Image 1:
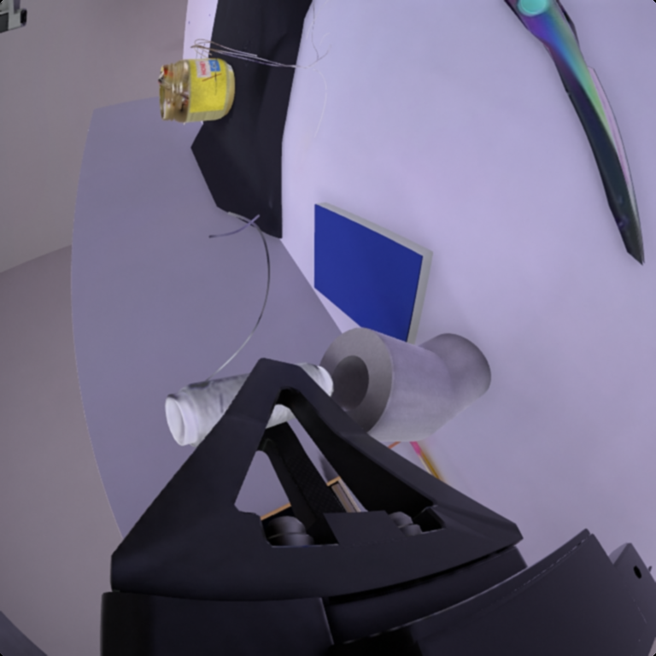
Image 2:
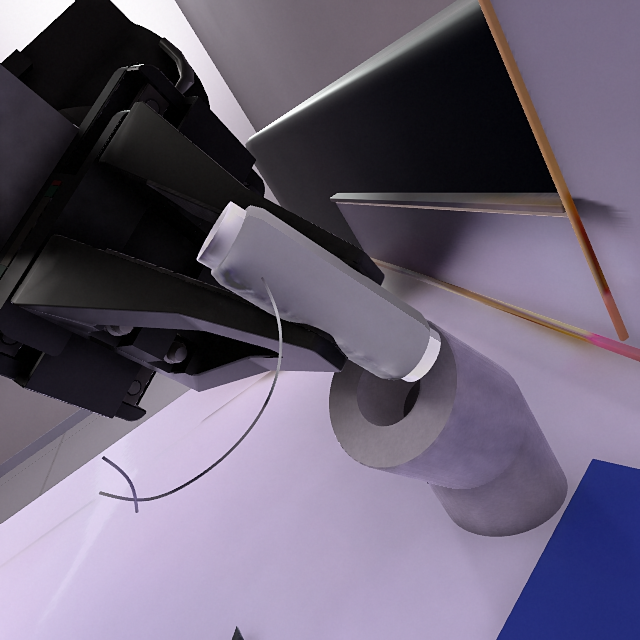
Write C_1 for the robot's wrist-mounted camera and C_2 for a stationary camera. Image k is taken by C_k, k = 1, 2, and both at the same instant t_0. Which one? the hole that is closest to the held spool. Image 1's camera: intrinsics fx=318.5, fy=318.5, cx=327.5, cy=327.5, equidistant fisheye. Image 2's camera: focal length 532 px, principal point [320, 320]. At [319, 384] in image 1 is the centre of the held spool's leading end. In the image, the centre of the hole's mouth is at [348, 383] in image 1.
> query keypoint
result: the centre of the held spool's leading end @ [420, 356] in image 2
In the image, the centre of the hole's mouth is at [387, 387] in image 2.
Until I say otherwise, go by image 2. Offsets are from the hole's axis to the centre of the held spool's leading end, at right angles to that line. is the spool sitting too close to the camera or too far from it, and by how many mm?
too close to the camera, 7.6 mm
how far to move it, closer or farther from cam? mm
farther, 7.6 mm
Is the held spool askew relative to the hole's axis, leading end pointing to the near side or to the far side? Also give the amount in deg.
21 degrees to the near side
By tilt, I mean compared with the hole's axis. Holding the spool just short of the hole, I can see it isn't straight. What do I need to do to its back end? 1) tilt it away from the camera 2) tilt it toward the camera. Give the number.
2
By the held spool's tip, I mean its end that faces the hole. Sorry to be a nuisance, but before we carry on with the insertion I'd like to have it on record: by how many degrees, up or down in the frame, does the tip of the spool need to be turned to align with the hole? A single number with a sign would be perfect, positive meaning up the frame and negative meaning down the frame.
+4°
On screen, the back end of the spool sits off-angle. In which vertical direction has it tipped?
Up
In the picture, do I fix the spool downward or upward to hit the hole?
Fix it downward in the picture.
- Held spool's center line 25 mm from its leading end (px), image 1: [267, 398]
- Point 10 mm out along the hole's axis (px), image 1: [326, 378]
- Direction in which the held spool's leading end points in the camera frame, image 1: [0.65, -0.06, 0.75]
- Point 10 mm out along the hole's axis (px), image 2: [363, 377]
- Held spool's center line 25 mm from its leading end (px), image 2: [339, 306]
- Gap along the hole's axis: 3.0 mm
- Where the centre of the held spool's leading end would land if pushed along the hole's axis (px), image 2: [427, 359]
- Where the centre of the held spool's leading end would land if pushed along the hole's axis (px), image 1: [325, 385]
